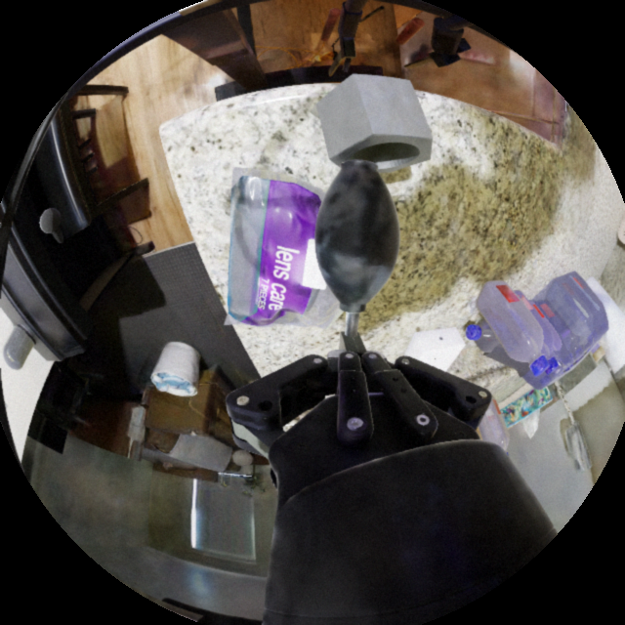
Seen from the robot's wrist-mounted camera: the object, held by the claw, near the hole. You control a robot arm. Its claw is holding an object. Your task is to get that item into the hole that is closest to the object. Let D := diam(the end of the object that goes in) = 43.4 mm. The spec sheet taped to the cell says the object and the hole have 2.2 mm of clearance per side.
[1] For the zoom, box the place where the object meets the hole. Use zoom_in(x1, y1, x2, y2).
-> zoom_in(220, 90, 500, 370)
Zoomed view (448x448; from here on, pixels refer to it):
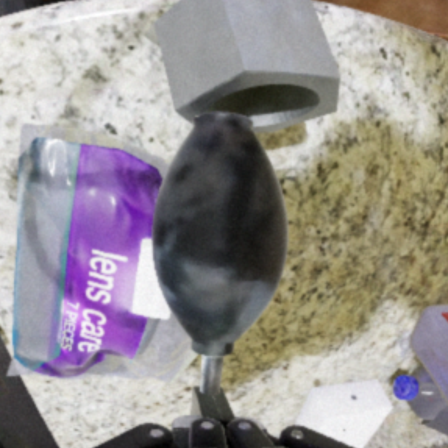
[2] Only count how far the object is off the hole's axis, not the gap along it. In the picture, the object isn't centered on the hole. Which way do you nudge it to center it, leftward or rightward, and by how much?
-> Rightward, 17.3 mm
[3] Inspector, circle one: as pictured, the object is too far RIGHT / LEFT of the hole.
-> Left
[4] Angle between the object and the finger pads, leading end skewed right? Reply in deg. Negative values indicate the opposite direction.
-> -2
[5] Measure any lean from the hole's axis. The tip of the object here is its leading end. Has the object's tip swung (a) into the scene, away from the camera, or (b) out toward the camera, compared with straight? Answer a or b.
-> b
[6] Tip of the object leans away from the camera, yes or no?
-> No
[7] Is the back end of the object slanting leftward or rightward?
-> It slants leftward.
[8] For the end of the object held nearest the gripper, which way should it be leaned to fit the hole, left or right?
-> right
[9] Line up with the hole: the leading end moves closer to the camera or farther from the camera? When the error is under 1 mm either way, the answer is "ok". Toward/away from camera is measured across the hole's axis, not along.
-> Farther
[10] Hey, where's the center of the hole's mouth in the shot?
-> x=263, y=108
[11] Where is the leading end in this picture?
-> x=222, y=120
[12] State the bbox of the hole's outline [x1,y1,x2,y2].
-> [206, 84, 319, 127]
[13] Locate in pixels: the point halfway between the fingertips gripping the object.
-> x=204, y=405
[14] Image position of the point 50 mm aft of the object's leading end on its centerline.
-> x=220, y=241
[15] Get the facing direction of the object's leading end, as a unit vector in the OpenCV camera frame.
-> [0.01, -0.94, -0.34]
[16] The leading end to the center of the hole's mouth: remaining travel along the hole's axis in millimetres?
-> 5.1 mm
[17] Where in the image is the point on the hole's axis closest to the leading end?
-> x=266, y=119
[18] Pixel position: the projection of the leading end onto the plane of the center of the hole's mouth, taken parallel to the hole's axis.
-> x=219, y=108
